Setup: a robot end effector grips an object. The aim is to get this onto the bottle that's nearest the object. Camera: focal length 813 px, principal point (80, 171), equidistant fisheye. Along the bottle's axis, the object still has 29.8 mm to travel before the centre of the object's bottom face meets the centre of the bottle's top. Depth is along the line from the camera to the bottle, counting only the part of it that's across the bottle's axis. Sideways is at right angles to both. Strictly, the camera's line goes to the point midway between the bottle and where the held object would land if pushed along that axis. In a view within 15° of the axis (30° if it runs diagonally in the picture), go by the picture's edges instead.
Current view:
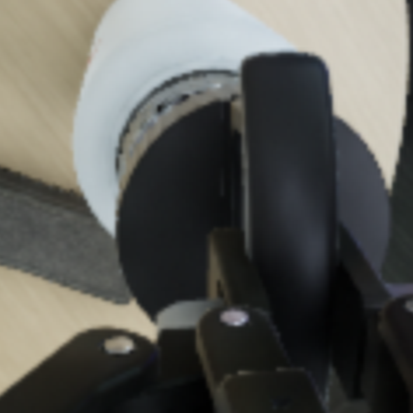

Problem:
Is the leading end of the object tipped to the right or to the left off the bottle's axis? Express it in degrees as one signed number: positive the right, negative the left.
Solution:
-2
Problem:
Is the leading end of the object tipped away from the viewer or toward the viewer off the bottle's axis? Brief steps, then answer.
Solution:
Leading end at (245, 210)
50 mm back along its center line: (280, 277)
If it were straight, that would be at (278, 291)
The difference has a component of 12.6 px toward the viewer
At about 4.26 px/mm, that's 12.6 / 4.26 = 3.0 mm
Its rear end leans asin(3.0 / 50) = 3° that way, so its leading end points away from the viewer
Final answer: Away
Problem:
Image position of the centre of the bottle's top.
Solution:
(217, 178)
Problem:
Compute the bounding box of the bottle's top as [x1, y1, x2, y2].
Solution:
[121, 84, 310, 266]
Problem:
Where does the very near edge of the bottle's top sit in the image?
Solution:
(182, 90)
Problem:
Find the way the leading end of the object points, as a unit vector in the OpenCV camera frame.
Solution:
[0.05, -0.23, 0.97]
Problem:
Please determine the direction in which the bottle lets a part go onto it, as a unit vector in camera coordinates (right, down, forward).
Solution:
[0.05, -0.30, 0.95]
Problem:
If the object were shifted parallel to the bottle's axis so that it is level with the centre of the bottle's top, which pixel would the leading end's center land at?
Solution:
(231, 176)
